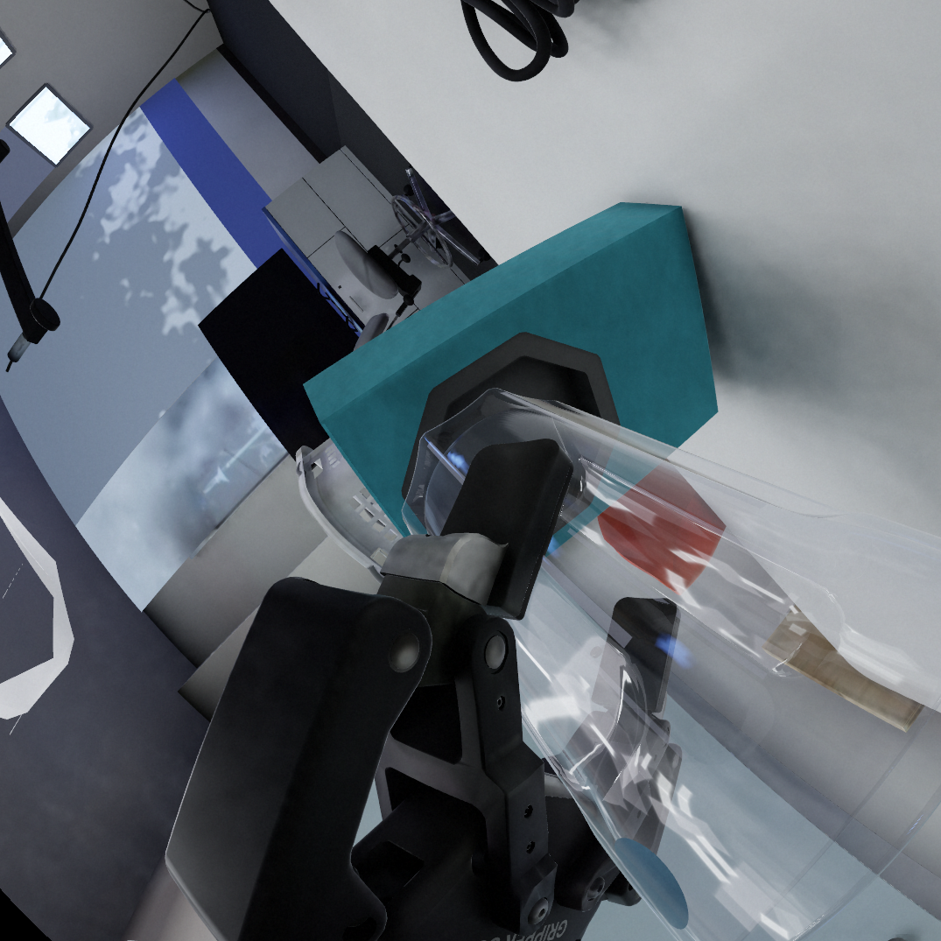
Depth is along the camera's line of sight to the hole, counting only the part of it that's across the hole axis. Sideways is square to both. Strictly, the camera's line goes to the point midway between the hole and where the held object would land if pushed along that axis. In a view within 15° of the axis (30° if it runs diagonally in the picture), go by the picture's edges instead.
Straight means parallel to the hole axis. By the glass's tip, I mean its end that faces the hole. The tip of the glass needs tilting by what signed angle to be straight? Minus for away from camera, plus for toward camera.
+2°
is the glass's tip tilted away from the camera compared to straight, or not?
yes
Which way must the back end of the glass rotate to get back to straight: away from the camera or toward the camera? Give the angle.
Away from the camera, 2°
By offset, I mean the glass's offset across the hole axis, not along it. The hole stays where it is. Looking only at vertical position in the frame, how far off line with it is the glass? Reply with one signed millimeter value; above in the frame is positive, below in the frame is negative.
-13.0 mm
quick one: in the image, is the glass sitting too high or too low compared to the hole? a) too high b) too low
b
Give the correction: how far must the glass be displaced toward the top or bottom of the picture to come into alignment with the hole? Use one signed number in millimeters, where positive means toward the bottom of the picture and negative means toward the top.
-13.0 mm
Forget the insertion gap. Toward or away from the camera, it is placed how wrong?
Too much toward the camera
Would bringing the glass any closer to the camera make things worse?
Yes
